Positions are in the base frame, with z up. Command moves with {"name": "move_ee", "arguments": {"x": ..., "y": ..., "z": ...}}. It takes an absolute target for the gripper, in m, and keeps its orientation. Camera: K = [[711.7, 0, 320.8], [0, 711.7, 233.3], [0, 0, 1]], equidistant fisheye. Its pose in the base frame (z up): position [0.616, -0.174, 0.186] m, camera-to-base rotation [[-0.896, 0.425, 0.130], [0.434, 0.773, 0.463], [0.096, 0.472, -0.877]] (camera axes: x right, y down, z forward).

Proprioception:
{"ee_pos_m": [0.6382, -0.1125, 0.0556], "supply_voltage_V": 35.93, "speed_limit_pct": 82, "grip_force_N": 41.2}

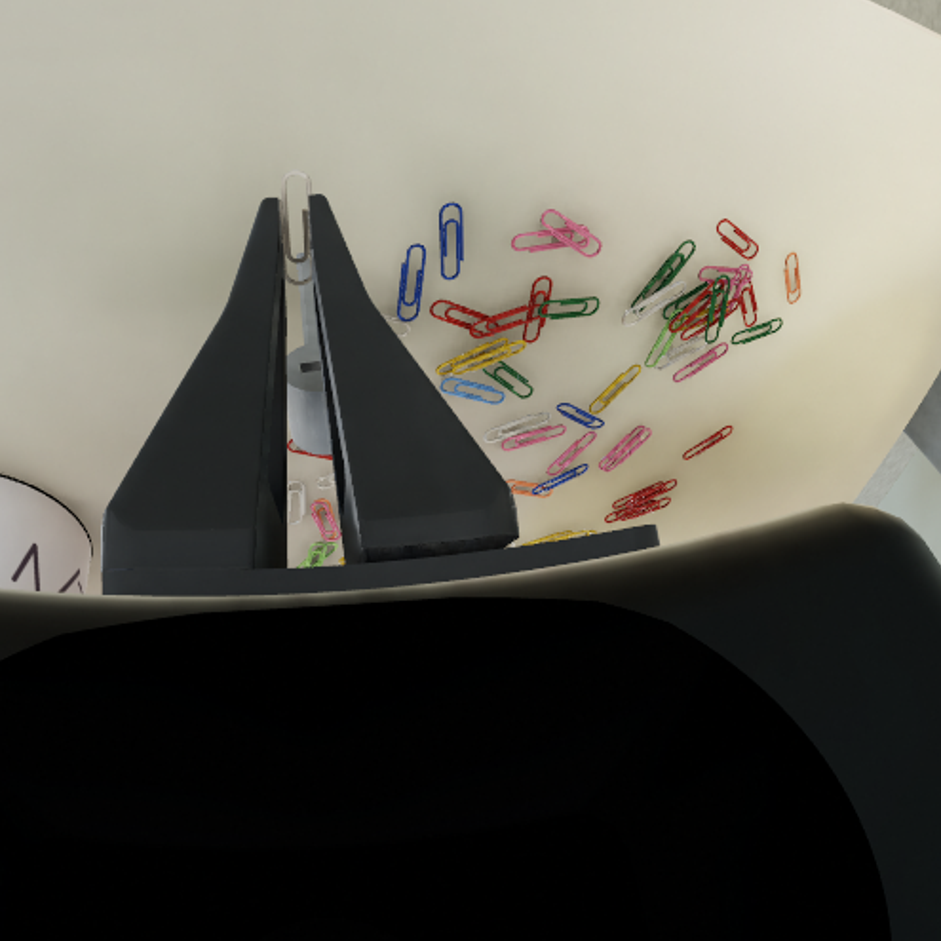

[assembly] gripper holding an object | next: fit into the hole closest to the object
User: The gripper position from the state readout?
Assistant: [0.6382, -0.1125, 0.0556]
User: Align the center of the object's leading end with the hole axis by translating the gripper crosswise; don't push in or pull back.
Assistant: {"name": "move_ee", "arguments": {"x": 0.6362, "y": -0.1118, "z": 0.0555}}
